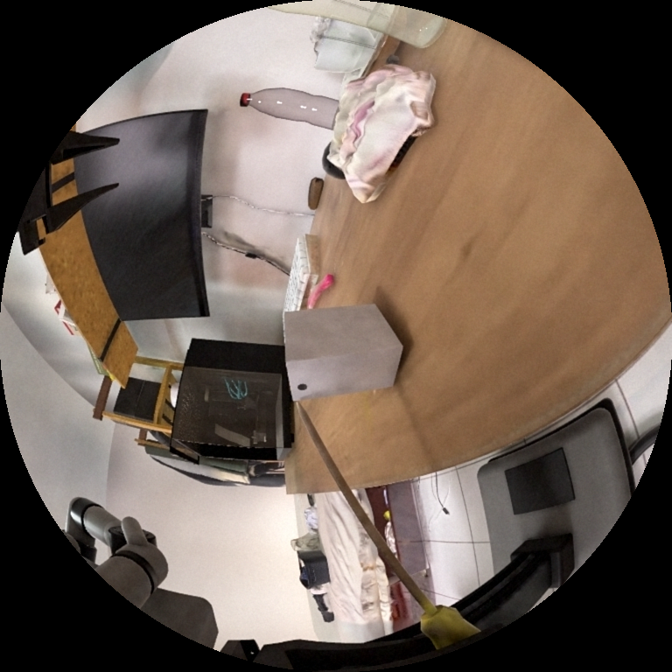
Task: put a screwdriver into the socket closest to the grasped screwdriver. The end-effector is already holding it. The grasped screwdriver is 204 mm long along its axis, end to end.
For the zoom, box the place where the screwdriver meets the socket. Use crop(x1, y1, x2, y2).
crop(250, 350, 350, 450)
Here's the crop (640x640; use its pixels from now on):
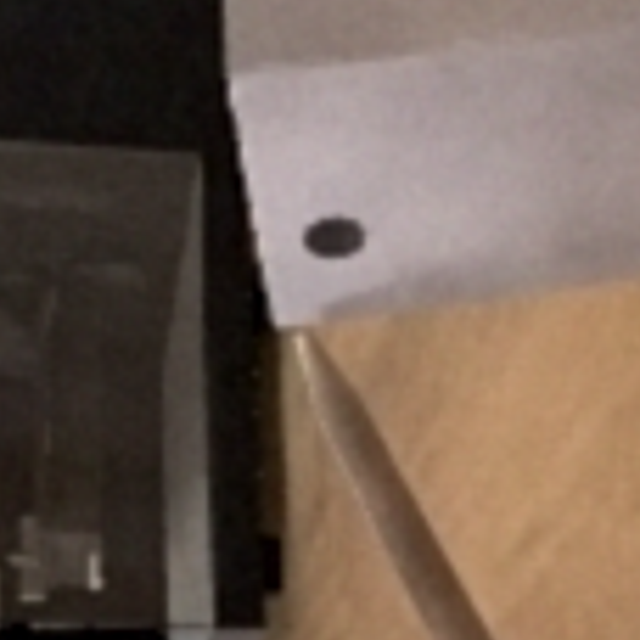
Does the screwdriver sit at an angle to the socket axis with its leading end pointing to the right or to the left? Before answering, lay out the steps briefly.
Leading end at (304, 337)
20 mm back along its center line: (400, 522)
If it were straight, that would be at (328, 537)
The difference has a component of 73.7 px to the right
At about 12.81 px/mm, that's 73.7 / 12.81 = 5.8 mm
Its back end leans asin(5.8 / 20) = 17° that way, so its leading end points to the left
Final answer: Left
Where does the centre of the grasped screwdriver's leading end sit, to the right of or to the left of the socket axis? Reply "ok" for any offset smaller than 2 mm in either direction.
Left
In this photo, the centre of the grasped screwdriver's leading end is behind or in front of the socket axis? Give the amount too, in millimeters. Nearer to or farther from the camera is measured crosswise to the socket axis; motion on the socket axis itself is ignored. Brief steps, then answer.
Leading end at (304, 337), socket at (334, 238)
Gap along the axis ≈ 2.2 mm
Pushed straight in, it lands at (302, 317)
Its miss has a component of 75.7 px away from the viewer
Scale that way ≈ 7.45 px/mm
Offset = 75.7 / 7.45 = 10.2 mm
Final answer: Behind, 10.2 mm
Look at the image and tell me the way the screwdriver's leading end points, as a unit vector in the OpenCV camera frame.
[-0.47, -0.55, 0.69]
